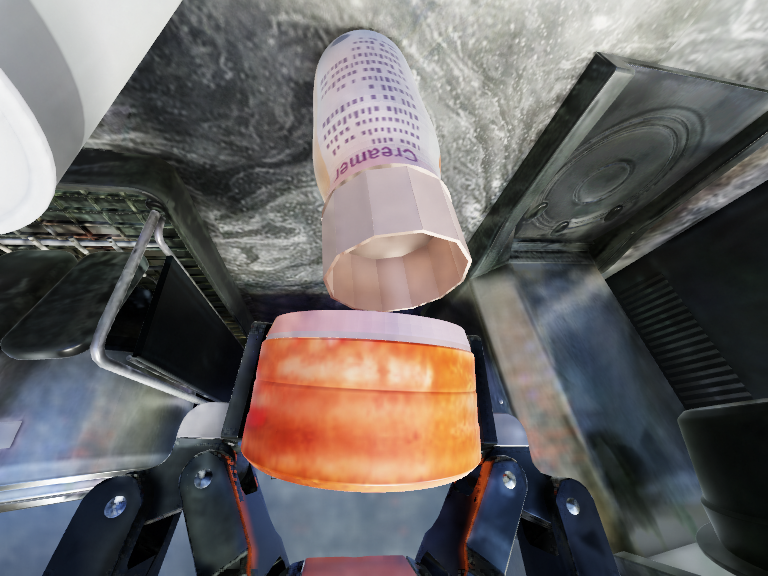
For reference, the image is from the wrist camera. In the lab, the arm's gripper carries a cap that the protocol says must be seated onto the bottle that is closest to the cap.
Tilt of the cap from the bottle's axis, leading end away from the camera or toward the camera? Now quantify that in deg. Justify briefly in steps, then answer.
If it were straight, the cap would be seen about 68° from end-on
It's seen about 82° from end-on
Its tail end leans 82 - 68 = 14° away from the camera, so its leading end points toward the camera
So: 14° toward
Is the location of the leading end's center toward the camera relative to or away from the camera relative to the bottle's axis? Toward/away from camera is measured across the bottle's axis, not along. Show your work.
Leading end at (370, 329), bottle at (397, 280)
Gap along the axis ≈ 25.8 mm
Pushed straight on, it lands at (364, 271)
Its miss has a component of 13.7 px toward the camera
Scale that way ≈ 1.26 px/mm
Offset = 13.7 / 1.26 = 10.9 mm
So: toward
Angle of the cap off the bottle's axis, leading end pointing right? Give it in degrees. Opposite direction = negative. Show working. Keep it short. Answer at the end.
Leading end at (370, 329)
30 mm back along its center line: (364, 420)
If it were straight, that would be at (380, 420)
The difference has a component of 17.6 px left
At about 3.12 px/mm, that's 17.6 / 3.12 = 5.6 mm
Its tail end leans asin(5.6 / 30) = 11° that way, so its leading end points right
So: 11
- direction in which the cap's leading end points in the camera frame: [0.05, -0.96, 0.29]
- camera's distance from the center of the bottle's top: 12.3 cm
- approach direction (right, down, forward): [-0.12, -0.86, 0.50]
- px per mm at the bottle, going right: 2.3
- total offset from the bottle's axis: 17.4 mm
